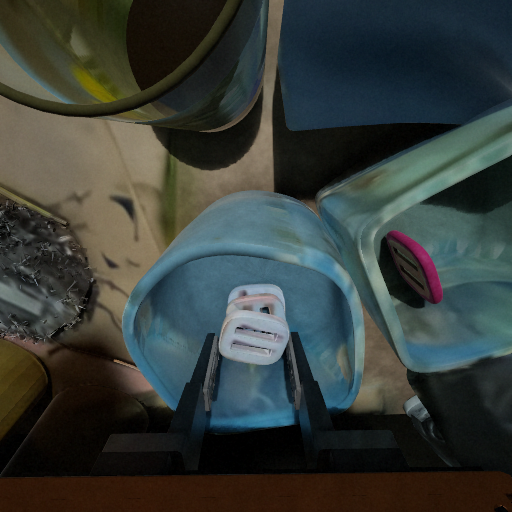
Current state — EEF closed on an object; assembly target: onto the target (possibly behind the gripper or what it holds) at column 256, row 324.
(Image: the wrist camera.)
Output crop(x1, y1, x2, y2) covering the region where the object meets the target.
crop(190, 280, 310, 400)
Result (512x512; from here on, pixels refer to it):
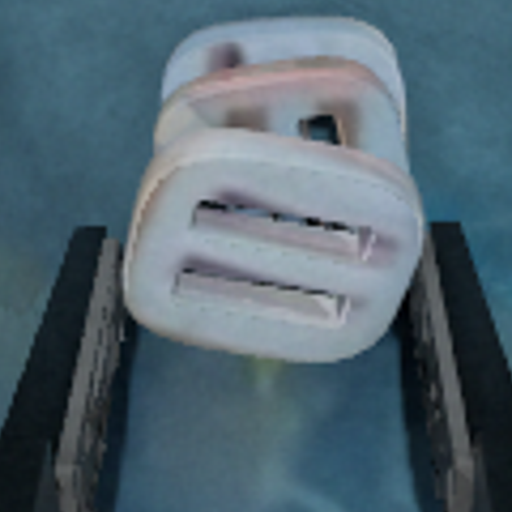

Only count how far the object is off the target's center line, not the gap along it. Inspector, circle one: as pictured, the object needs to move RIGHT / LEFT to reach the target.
Right

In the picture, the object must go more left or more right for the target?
More right

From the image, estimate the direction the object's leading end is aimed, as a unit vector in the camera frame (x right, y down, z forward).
[0.00, -0.49, 0.87]

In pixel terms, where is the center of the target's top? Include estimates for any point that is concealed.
(284,191)

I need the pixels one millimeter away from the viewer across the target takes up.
5.2

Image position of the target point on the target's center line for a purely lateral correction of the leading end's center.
(283,250)

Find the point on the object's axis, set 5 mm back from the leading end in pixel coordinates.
(270,262)

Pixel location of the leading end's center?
(270,234)

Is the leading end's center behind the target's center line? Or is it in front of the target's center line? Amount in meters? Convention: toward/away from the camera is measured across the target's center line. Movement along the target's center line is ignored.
in front, 0.0028 m

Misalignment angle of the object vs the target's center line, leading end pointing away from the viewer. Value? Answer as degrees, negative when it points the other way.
-5.3

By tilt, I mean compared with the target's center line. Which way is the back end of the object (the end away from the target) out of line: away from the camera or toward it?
Away from the camera

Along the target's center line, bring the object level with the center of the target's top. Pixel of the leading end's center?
(272,176)
